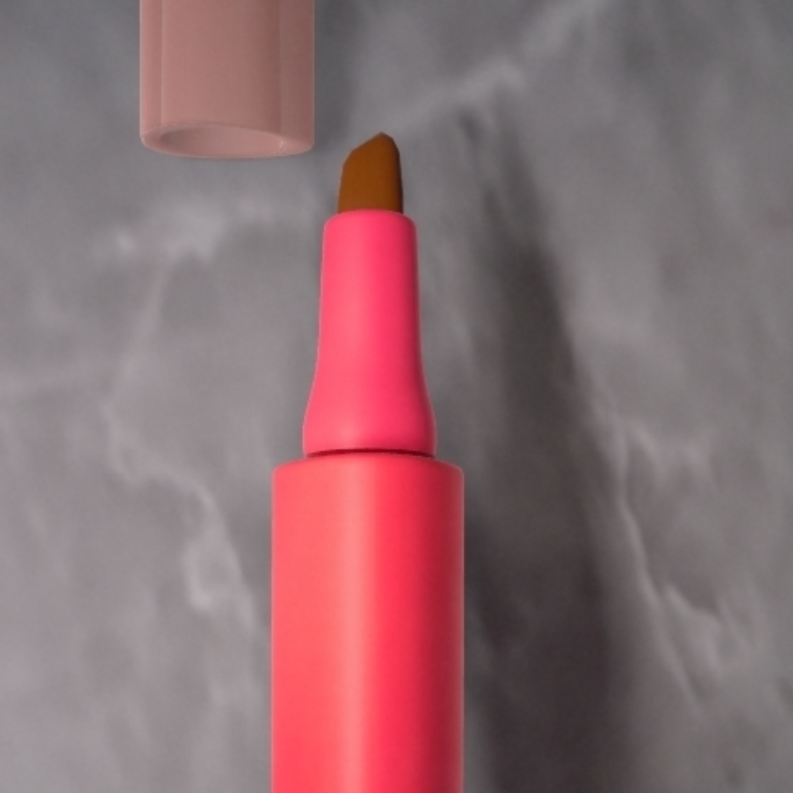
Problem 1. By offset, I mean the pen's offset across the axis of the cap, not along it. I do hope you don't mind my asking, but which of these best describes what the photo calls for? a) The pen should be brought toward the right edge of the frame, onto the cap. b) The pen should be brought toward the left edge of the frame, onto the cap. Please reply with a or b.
b
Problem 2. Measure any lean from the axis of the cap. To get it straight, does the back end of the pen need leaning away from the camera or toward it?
Away from the camera
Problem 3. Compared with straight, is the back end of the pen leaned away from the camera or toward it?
Toward the camera
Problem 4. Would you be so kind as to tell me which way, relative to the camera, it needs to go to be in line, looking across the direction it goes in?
Away from the camera
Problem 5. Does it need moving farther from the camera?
Yes.
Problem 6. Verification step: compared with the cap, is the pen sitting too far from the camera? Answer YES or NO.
NO
